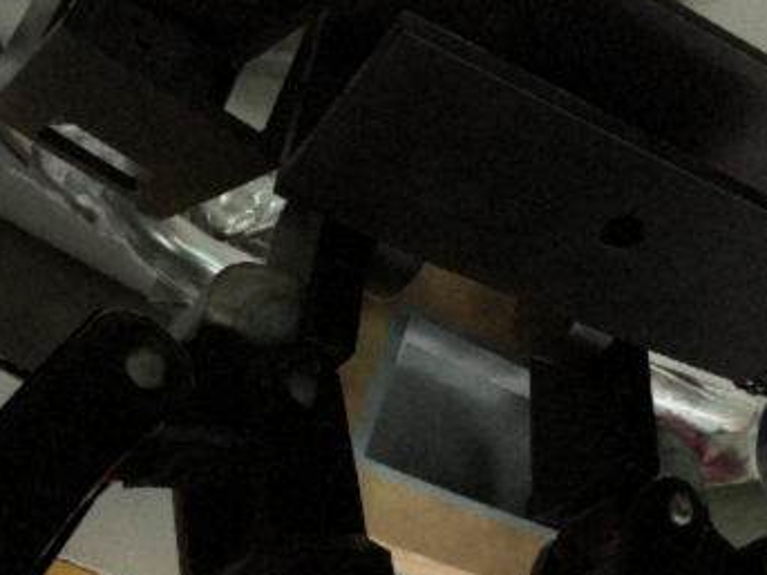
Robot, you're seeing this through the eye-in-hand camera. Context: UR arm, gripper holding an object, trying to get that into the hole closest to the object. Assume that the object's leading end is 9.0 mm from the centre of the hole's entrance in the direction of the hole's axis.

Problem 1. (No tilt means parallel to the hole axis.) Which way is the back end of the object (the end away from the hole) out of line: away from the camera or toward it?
Away from the camera
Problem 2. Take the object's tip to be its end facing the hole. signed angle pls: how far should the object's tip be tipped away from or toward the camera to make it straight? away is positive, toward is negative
+2.5°
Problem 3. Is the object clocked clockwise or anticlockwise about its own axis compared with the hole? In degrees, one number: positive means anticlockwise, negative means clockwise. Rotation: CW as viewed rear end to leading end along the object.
+1.5
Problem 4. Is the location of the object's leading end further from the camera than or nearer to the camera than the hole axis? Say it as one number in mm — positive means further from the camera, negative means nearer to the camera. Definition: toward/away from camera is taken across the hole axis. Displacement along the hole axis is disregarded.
-12.3
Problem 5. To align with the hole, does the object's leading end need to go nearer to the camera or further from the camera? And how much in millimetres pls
further, 12.3 mm
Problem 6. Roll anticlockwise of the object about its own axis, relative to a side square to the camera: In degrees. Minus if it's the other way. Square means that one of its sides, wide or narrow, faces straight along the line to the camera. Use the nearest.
+34.8
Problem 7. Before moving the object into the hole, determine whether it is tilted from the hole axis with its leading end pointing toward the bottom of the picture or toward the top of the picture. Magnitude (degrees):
down, 18.4 degrees
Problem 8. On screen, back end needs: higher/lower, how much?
Lower, 18.4°
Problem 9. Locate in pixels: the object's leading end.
[443, 296]
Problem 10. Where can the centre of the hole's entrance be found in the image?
[491, 429]
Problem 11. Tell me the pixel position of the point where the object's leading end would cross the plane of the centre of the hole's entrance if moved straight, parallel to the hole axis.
[411, 304]
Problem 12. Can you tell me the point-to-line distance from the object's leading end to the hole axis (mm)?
26.2 mm
